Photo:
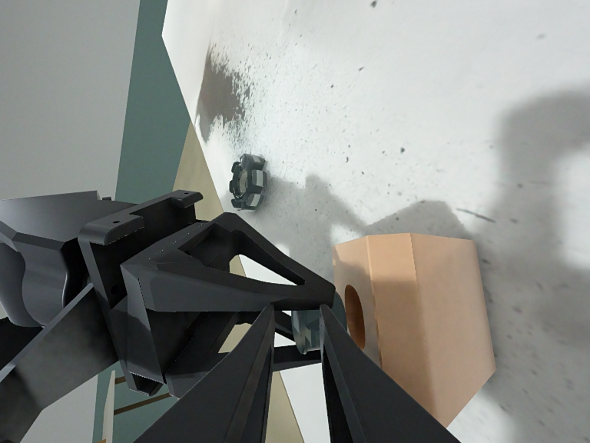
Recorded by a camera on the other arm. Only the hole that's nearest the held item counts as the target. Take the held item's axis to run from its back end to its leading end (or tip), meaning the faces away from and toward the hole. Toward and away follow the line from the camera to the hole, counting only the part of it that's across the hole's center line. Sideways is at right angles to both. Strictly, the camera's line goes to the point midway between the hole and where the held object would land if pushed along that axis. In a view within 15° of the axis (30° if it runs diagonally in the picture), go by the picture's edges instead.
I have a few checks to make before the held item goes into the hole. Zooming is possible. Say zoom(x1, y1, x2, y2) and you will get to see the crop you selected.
zoom(260, 270, 380, 390)
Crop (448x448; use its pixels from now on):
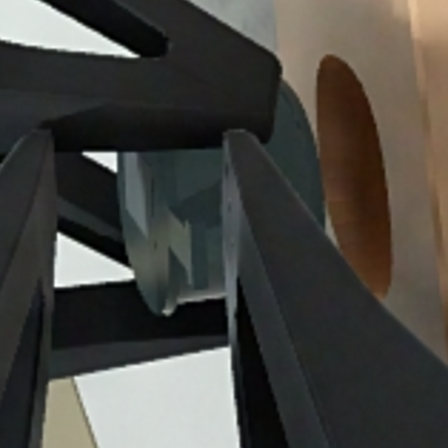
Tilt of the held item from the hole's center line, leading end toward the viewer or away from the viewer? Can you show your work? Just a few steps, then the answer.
If it were straight, the held item would be seen about 80° from end-on
It's seen about 71° from end-on
Its back end leans 80 - 71 = 9° toward the viewer, so its leading end points away from the viewer
Final answer: Away
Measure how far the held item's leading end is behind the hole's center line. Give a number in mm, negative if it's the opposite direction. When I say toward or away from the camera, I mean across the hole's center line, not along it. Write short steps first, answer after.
Leading end at [277, 173], hole at [348, 168]
Gap along the axis ≈ 8.2 mm
Pushed straight in, it lands at [334, 168]
Its miss has a component of 13.8 px away from the viewer
Scale that way ≈ 1.72 px/mm
Offset = 13.8 / 1.72 = 8.0 mm
Final answer: 8.0
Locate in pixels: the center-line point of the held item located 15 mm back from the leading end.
[175, 184]
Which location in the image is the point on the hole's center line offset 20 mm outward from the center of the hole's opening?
[200, 180]
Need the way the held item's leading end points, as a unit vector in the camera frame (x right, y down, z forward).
[0.98, -0.02, 0.21]
